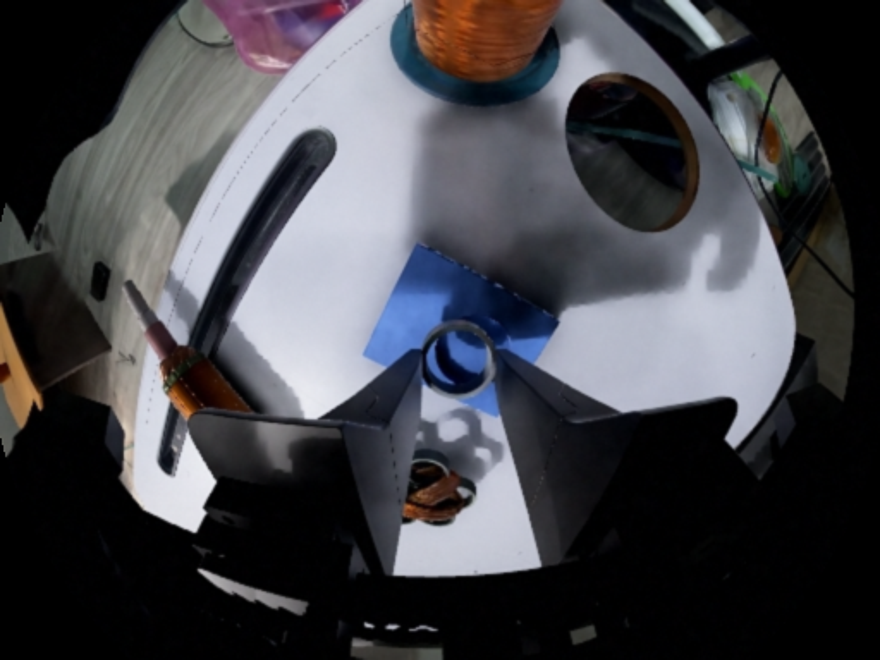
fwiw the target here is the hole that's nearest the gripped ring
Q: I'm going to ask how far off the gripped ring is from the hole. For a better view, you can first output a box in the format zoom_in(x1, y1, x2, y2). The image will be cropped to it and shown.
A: zoom_in(360, 280, 550, 470)
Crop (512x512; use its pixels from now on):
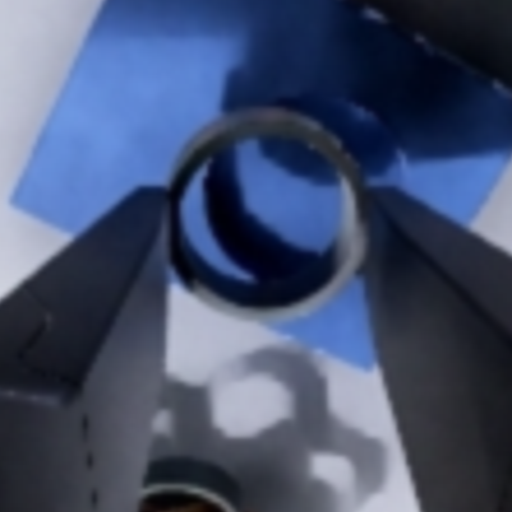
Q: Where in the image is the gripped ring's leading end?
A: [262, 203]
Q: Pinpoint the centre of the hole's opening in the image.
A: [308, 196]
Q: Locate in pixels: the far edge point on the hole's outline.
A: [324, 288]
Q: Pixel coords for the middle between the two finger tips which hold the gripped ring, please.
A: [250, 224]
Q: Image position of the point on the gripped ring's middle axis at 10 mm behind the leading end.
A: [268, 225]
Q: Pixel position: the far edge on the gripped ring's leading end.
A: [280, 292]
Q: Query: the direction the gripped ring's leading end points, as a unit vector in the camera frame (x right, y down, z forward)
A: [-0.02, -0.20, 0.98]
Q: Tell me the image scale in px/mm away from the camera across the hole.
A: 6.2
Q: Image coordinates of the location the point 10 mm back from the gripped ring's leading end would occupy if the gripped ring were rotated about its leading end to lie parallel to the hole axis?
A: [265, 233]
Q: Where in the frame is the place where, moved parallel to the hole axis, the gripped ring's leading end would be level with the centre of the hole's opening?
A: [259, 183]
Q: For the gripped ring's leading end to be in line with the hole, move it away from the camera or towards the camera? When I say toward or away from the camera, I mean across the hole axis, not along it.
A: Away
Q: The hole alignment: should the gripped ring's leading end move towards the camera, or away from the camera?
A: Away
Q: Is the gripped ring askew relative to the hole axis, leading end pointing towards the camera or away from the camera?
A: Away
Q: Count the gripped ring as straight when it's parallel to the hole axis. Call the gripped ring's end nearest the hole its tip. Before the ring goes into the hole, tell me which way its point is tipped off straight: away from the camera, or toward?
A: Away
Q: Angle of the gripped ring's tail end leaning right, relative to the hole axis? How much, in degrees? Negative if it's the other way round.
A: 3
